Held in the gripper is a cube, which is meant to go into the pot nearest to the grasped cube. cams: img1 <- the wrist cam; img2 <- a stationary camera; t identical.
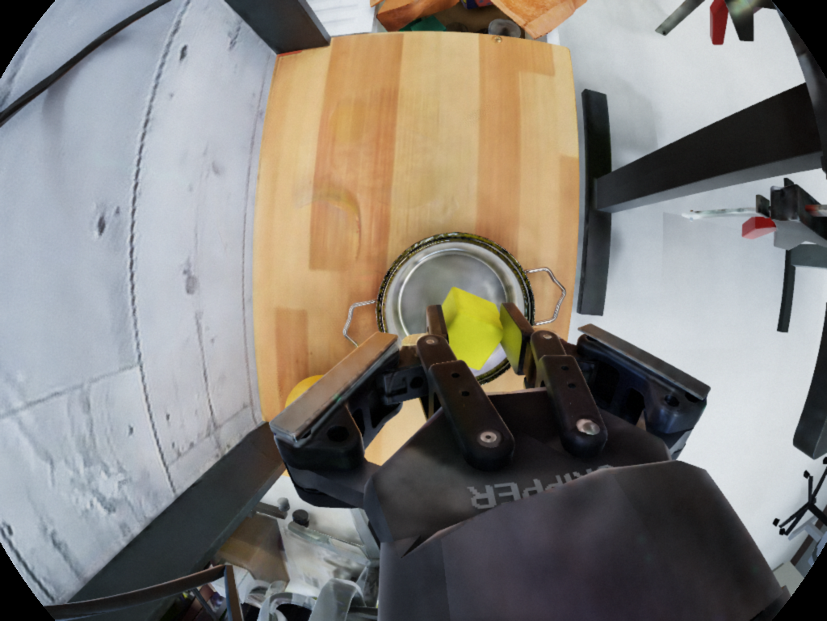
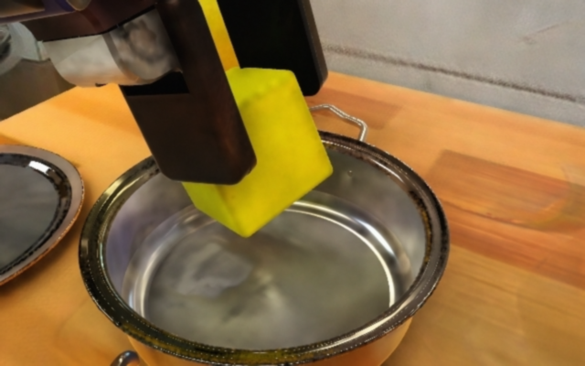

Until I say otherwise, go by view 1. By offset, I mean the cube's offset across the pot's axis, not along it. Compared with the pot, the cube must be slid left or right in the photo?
Left

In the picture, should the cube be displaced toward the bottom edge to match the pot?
Yes

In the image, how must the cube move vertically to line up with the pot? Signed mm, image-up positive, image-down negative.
-1.7 mm

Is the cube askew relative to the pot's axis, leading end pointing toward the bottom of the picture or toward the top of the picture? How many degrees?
up, 21 degrees

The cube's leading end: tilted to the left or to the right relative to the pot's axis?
left
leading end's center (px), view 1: (462,314)
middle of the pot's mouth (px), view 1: (456,314)
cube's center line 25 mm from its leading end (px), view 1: (469,339)
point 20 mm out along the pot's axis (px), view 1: (457,320)
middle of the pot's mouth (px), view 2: (266,212)
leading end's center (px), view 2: (263,192)
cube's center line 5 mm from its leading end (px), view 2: (255,177)
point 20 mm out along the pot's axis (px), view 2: (263,152)
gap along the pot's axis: 1.00 cm
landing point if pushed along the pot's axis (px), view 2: (265,222)
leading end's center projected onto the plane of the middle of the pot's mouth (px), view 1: (462,311)

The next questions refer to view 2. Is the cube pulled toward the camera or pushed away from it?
pulled

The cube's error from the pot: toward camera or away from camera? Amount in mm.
Toward camera, 4.0 mm.

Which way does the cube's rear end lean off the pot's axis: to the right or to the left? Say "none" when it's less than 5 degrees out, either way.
left

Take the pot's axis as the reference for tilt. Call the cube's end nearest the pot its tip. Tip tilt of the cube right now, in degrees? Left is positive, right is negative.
-21°

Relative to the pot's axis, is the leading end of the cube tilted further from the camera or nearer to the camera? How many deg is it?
nearer, 7 degrees

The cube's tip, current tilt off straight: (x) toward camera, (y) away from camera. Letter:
x
